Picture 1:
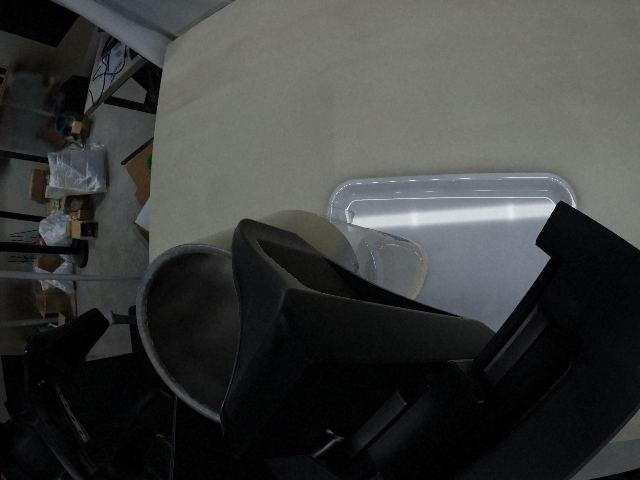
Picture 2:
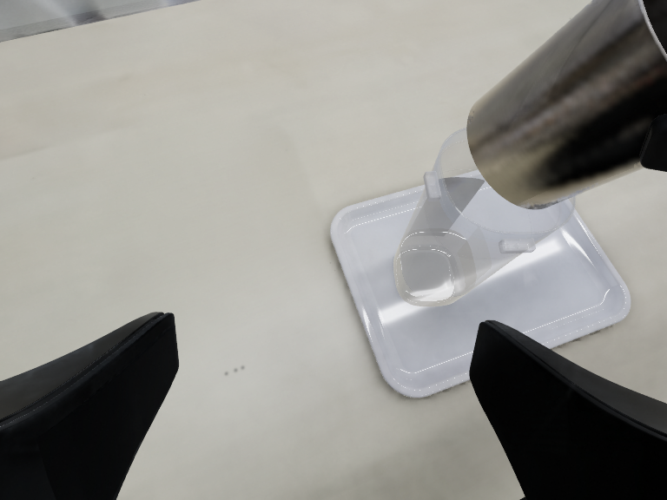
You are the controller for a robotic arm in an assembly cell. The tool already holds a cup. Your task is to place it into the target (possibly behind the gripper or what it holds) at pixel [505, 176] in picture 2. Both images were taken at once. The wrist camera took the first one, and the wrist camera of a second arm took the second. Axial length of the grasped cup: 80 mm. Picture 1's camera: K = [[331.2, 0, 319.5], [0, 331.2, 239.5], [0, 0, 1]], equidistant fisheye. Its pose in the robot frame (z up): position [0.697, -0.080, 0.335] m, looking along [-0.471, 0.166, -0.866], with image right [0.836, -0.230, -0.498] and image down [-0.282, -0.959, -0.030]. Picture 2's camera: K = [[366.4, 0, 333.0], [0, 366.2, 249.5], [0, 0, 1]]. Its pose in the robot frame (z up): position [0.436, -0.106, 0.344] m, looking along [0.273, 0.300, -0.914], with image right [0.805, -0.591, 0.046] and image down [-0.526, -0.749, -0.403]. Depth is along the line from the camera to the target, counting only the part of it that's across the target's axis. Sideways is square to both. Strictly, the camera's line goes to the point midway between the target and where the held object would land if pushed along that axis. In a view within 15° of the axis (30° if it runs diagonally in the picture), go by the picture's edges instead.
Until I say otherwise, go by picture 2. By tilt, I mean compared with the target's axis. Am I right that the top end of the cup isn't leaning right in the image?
No
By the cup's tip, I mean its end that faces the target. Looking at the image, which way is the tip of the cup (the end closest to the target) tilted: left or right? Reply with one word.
left
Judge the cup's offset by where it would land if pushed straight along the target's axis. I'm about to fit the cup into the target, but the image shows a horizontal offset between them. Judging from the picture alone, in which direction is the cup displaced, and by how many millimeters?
Left, 4 mm.
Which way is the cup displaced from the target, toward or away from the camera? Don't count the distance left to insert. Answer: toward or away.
away
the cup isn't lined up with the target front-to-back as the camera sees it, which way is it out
back, away from the camera
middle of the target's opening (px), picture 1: (310, 281)
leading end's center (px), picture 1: (294, 275)
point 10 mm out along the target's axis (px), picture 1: (301, 282)
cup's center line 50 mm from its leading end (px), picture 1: (252, 313)
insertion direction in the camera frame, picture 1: [0.50, 0.03, 0.87]
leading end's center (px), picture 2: (519, 148)
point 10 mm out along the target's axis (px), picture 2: (514, 166)
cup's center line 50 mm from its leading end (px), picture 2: (616, 89)
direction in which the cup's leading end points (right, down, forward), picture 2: [-0.35, 0.24, 0.90]
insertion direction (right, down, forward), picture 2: [-0.05, 0.40, 0.91]
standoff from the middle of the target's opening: 19 mm
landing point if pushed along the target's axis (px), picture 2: (503, 169)
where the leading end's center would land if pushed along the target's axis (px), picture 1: (313, 273)
